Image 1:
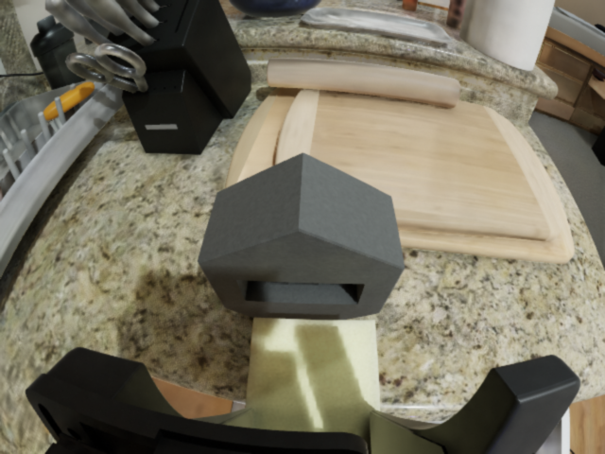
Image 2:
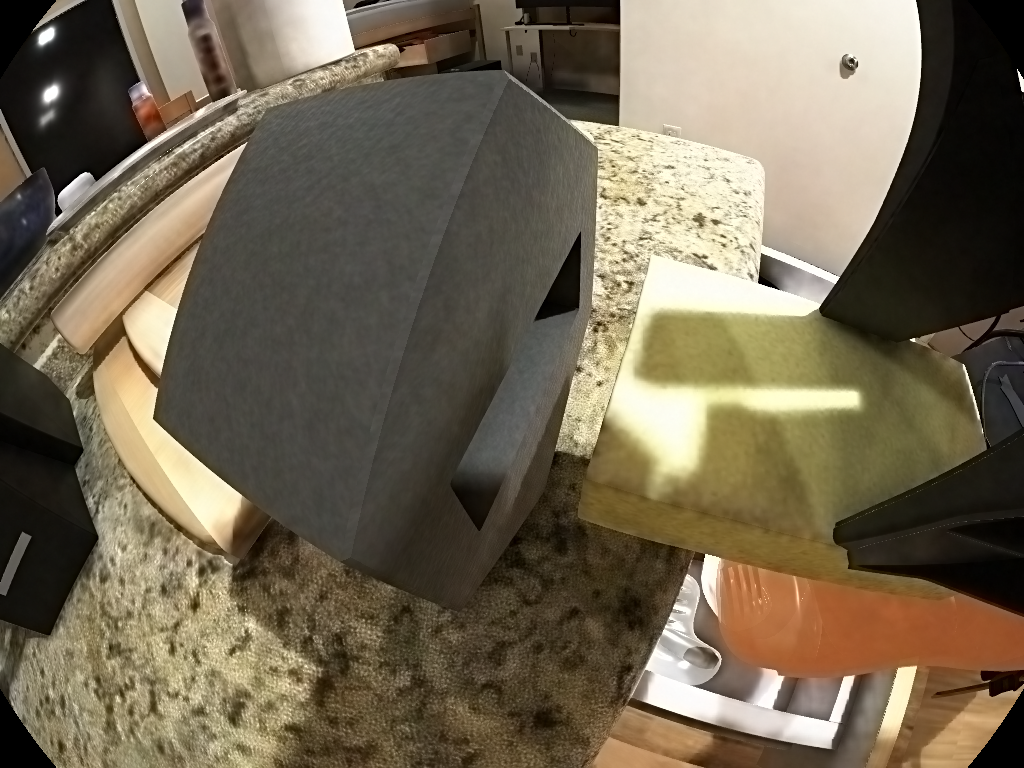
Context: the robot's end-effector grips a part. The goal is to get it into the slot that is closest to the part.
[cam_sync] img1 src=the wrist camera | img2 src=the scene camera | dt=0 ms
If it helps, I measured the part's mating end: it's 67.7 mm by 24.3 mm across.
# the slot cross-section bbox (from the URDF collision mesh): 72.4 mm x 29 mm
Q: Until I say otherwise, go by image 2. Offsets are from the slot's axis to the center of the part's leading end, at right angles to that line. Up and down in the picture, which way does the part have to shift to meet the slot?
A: Down
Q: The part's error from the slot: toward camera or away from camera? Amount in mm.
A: Away from camera, 9 mm.
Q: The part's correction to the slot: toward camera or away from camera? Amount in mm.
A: Toward camera, 9 mm.
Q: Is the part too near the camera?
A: No
